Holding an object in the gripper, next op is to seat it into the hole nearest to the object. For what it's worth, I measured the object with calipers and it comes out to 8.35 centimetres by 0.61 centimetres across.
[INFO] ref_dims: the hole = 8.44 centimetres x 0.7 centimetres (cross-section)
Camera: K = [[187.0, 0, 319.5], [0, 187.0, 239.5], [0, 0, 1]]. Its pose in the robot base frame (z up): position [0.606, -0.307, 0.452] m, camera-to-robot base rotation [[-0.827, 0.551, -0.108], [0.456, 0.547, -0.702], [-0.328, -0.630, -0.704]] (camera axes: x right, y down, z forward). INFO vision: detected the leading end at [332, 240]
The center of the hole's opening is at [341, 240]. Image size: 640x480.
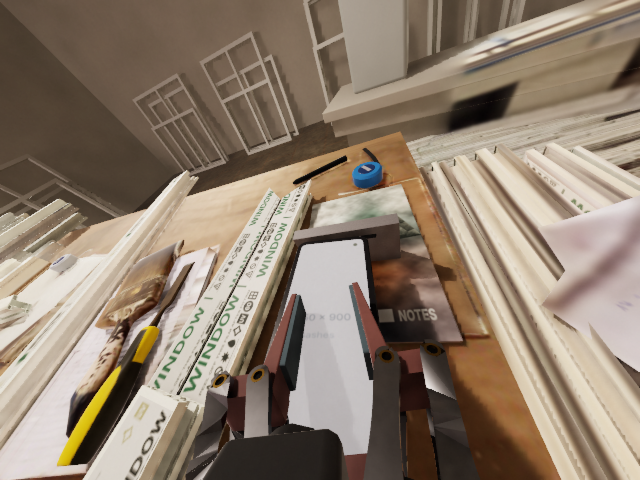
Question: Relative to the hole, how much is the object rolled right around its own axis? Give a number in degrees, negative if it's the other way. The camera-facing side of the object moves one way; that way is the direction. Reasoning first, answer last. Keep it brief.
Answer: Across its leading end, its midline runs from [304, 243] to [361, 237]
Matched to the hole, that would run from [305, 245] to [361, 235]
So it's rolled about 5° right
Answer: 5
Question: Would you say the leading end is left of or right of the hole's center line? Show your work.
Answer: Leading end at [332, 240], hole at [341, 240]
Gap along the axis ≈ 5.7 mm
Pushed straight in, it lands at [332, 236]
Its miss has a component of 9.4 px left
Scale that way ≈ 0.81 px/mm
Offset = 9.4 / 0.81 = 11.6 mm
Answer: left
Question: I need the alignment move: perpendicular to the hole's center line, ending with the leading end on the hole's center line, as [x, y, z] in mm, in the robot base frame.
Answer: [-7.7, 5.3, -9.3]
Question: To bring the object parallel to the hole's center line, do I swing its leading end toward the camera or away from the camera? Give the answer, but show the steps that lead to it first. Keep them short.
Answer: Leading end at [332, 240]
50 mm back along its center line: [329, 271]
If it were straight, that would be at [329, 277]
The difference has a component of 4.5 px toward the camera
At about 0.49 px/mm, that's 4.5 / 0.49 = 9.2 mm
Its rear end leans asin(9.2 / 50) = 11° that way, so its leading end points away from the camera
Answer: toward
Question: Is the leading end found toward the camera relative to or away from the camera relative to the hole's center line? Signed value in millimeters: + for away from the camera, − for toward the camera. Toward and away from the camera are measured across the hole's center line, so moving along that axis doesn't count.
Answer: -6.1
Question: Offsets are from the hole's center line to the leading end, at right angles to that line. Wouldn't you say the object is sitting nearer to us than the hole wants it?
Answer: Yes
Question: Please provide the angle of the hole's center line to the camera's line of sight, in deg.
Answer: 50°
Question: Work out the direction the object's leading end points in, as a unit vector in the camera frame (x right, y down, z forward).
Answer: [0.11, -0.63, 0.77]
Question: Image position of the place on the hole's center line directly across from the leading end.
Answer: [341, 244]
